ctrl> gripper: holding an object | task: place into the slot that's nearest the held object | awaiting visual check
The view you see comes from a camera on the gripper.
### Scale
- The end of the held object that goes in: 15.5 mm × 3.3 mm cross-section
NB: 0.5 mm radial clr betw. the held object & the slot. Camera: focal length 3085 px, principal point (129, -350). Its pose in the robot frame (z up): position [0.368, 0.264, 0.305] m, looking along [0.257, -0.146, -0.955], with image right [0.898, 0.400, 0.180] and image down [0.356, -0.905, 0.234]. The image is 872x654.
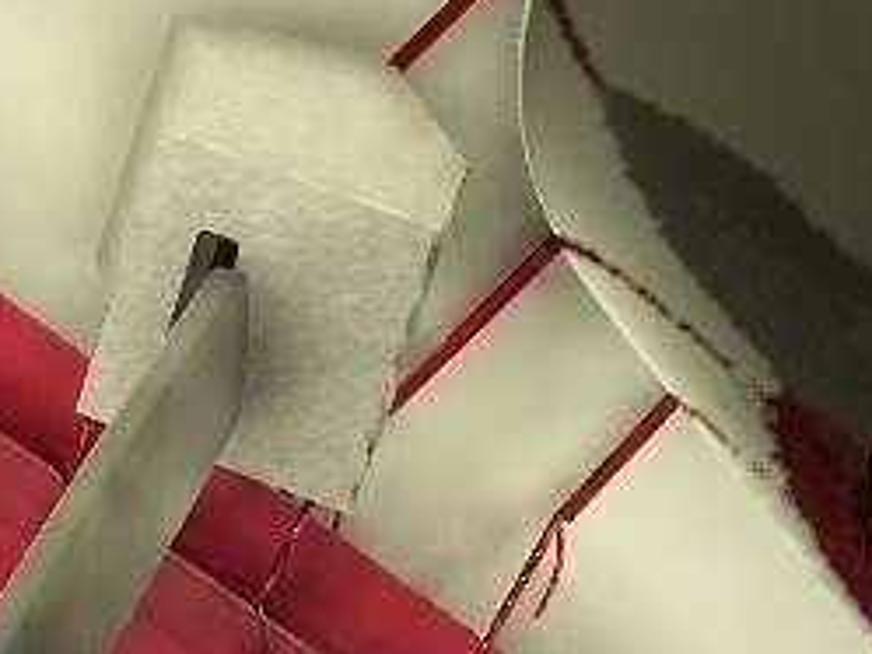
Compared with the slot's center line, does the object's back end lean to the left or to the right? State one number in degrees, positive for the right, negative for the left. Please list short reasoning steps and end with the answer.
Leading end at (230, 337)
50 mm back along its center line: (124, 519)
If it were straight, that would be at (117, 520)
The difference has a component of 7.6 px to the right
At about 12.65 px/mm, that's 7.6 / 12.65 = 0.6 mm
Its back end leans asin(0.6 / 50) = 1° that way, so its leading end points to the left
Final answer: 1

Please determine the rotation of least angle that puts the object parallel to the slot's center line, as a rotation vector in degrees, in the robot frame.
[0, -1, 0]

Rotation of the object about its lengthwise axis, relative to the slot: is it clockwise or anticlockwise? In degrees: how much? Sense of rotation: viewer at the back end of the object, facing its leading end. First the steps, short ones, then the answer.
Across its leading end, its midline runs from (213, 335) to (248, 339)
Matched to the slot, that would run from (214, 331) to (247, 343)
So it's rolled about 14° anticlockwise
Final answer: Anticlockwise, 14°

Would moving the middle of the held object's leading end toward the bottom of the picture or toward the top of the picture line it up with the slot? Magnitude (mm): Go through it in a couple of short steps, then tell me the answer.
Leading end at (230, 337), slot at (195, 316)
Gap along the axis ≈ 0.5 mm
Pushed straight in, it lands at (231, 336)
Its miss has a component of 17.7 px toward the bottom of the picture
Scale that way ≈ 10.49 px/mm
Offset = 17.7 / 10.49 = 1.7 mm
Final answer: Up, 1.7 mm

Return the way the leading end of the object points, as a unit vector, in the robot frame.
[0.41, -0.01, -0.91]

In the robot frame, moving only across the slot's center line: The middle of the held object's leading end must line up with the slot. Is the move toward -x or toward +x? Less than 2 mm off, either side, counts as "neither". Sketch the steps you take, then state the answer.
Move to the right ≈ -3.5 mm, along [0.83, 0.41, 0.38]
Move toward the bottom of the picture ≈ -1.7 mm, along [0.37, -0.91, 0.17]
x: -3.5 × 0.83 + -1.7 × 0.37 = -3.5 mm
Final answer: -x

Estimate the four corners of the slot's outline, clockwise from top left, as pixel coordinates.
(199, 227), (241, 242), (190, 405), (148, 389)

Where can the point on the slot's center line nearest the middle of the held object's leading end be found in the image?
(194, 317)
